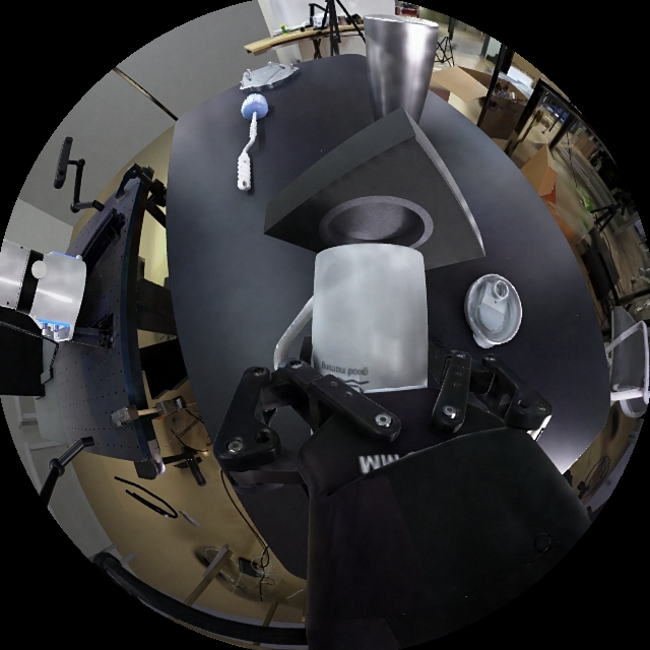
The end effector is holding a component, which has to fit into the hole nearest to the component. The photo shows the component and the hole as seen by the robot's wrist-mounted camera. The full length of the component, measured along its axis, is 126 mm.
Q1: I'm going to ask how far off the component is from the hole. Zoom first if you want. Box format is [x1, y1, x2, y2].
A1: [110, 110, 510, 510]
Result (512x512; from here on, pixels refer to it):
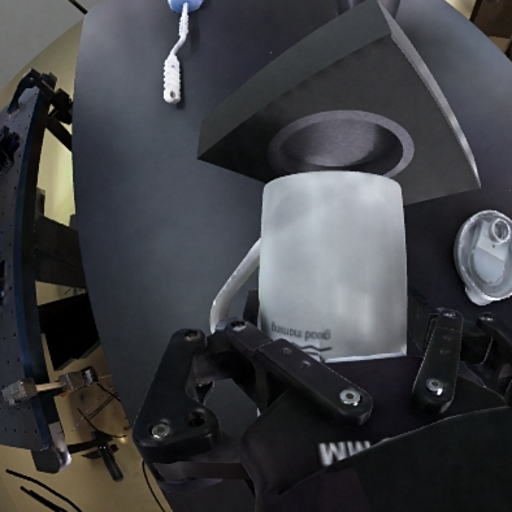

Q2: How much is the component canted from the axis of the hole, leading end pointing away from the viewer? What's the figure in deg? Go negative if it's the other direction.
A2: -14

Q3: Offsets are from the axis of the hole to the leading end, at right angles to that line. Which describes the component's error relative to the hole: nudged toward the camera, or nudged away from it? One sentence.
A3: It's nudged toward the camera.

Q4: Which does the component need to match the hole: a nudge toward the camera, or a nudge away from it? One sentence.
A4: It needs a nudge away from the camera.

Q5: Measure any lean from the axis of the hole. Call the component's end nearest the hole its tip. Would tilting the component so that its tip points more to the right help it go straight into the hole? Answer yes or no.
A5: no

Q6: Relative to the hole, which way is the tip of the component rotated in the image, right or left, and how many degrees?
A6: Right, 2 degrees

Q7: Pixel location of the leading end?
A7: (332, 186)

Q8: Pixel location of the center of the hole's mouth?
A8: (341, 157)

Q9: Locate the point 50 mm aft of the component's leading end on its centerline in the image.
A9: (334, 282)

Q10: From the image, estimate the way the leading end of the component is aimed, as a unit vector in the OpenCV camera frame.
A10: [-0.02, -0.99, -0.12]

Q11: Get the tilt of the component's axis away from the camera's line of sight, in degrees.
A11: 79°

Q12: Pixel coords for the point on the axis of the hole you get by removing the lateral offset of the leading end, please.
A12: (345, 194)

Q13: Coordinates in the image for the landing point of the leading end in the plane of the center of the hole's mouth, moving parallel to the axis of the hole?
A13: (329, 147)

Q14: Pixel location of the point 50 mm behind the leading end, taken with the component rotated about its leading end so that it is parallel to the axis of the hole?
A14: (337, 282)
